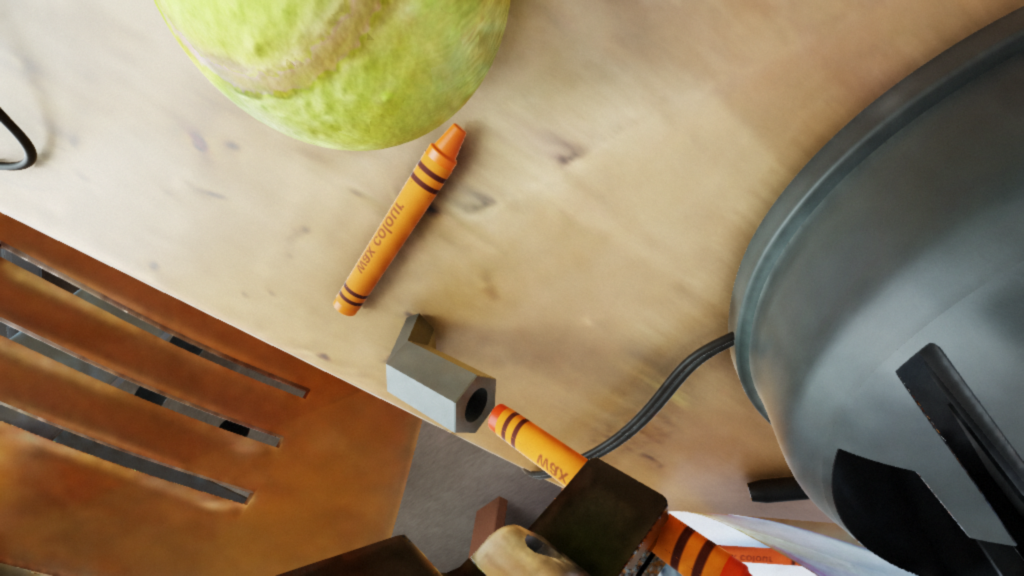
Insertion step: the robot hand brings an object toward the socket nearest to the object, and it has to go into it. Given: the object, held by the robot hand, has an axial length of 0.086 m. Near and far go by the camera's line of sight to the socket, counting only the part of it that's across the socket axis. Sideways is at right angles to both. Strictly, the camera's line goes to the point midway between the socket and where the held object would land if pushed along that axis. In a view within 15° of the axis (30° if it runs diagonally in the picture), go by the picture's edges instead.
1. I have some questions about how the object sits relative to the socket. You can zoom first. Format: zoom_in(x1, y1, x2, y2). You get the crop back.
zoom_in(450, 320, 630, 500)
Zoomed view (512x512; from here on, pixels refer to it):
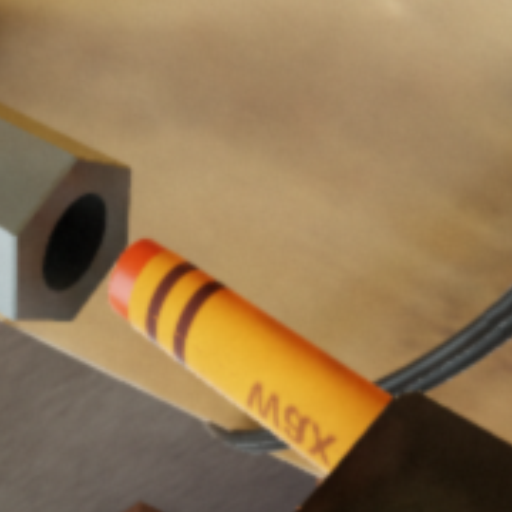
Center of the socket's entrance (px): (75, 242)
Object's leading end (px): (130, 272)
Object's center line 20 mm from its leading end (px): (252, 359)
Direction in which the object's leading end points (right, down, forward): [-0.63, -0.22, 0.74]
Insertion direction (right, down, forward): [-0.78, -0.26, 0.57]
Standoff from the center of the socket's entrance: 9 mm
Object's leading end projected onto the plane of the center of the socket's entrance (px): (72, 240)
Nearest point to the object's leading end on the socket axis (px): (133, 274)

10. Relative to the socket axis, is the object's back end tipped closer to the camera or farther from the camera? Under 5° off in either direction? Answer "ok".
Closer

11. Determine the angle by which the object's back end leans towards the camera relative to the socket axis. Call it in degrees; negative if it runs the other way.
+12

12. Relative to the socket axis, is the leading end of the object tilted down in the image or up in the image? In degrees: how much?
5° up

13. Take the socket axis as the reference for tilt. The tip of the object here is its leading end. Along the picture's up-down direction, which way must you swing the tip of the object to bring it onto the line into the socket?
Downward
